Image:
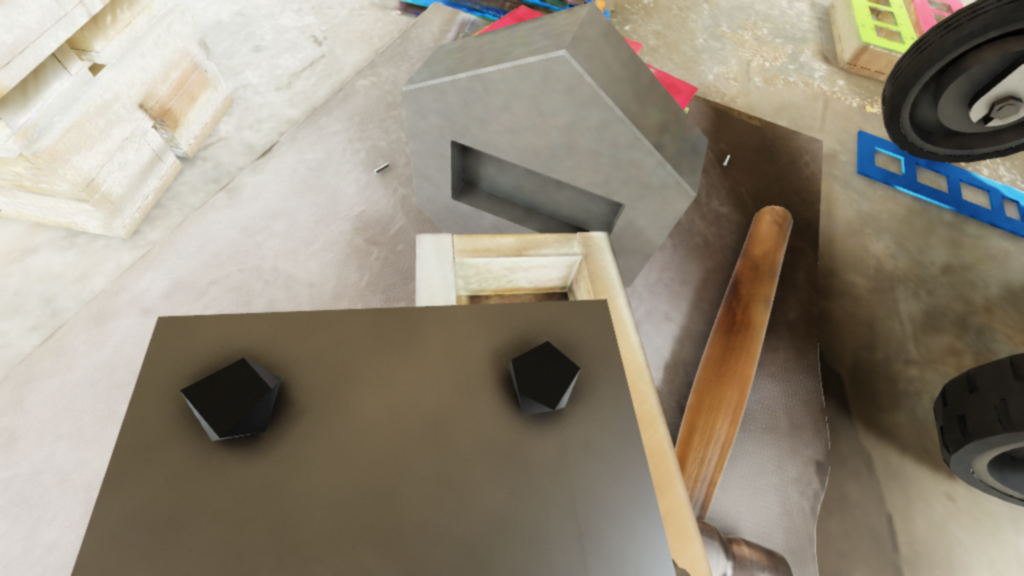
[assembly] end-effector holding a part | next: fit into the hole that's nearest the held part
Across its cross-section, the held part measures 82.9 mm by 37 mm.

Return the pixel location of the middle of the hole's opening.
(529, 201)

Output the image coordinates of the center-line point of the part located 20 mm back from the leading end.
(516, 294)

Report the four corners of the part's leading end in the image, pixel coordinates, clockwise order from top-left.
(415, 232), (609, 230), (586, 277), (421, 282)

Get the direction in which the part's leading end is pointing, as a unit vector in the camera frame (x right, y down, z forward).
[-0.12, -0.85, 0.52]

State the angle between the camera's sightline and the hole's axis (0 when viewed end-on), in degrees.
48.7°

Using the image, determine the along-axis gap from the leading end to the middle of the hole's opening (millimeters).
36 mm

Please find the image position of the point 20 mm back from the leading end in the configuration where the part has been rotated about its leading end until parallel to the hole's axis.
(494, 292)

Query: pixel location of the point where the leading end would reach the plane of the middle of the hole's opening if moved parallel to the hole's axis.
(537, 203)

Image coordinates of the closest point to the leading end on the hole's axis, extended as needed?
(503, 255)

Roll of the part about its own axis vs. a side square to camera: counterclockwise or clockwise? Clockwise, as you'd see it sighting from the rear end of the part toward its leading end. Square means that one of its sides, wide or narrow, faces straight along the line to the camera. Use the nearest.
Clockwise

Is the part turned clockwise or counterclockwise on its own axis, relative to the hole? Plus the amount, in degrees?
Clockwise, 0.1°

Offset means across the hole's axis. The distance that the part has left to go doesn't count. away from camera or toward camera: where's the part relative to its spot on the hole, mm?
toward camera, 1 mm

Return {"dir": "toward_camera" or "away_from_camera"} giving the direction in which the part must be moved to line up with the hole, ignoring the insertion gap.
{"dir": "away_from_camera"}
